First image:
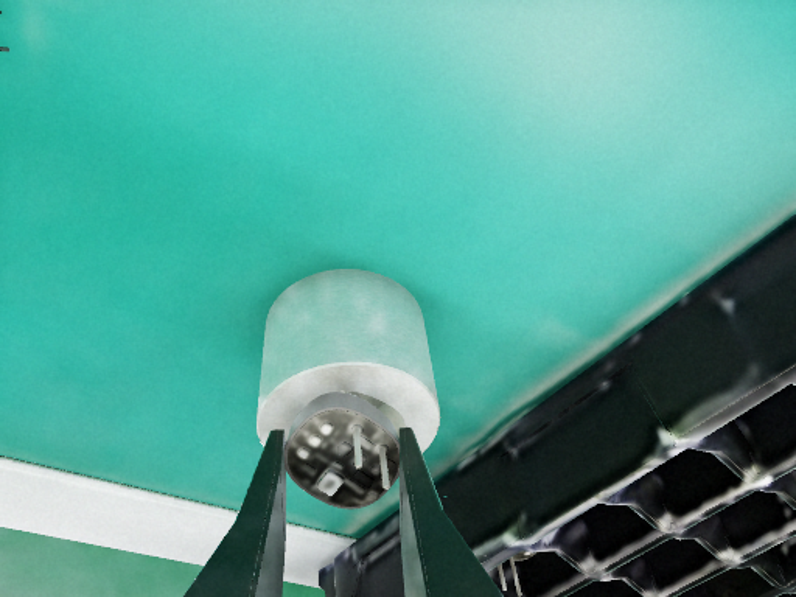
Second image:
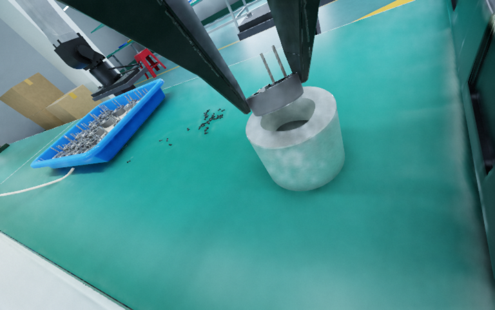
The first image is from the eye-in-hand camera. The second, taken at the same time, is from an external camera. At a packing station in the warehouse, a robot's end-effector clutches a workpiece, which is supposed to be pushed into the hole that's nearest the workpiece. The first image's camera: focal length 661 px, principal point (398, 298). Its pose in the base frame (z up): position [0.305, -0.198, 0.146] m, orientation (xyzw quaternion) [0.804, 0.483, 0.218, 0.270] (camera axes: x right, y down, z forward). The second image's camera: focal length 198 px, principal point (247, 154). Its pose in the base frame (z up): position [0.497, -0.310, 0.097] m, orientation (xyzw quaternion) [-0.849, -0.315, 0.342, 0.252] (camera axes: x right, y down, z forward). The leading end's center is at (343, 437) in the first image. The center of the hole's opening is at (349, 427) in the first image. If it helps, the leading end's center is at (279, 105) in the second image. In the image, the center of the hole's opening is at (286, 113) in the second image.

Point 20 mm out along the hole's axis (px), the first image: (352, 495)
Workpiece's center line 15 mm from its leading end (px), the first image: (344, 470)
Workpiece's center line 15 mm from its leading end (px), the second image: (266, 77)
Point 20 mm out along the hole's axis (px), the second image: (273, 79)
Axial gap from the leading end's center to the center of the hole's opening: 5.1 mm
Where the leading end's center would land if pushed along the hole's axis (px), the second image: (282, 112)
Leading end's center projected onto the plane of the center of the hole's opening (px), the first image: (343, 421)
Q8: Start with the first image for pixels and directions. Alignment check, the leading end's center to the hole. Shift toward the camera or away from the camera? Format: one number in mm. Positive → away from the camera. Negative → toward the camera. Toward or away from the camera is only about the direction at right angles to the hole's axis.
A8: 2.6
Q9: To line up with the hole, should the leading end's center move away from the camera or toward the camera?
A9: Away
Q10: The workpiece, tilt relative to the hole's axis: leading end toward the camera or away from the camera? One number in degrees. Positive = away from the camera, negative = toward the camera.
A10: 22.8
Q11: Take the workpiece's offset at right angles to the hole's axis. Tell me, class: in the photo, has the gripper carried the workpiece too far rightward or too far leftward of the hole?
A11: It has carried it too far leftward.
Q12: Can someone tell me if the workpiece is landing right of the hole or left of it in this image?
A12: It's landing left of it.
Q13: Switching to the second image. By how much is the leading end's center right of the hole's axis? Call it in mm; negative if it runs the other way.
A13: -1.9
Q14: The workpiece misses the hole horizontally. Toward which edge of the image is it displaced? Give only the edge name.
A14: left
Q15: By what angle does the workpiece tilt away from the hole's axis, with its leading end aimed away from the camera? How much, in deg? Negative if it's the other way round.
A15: -22.6
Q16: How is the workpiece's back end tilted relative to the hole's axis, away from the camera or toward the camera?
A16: Away
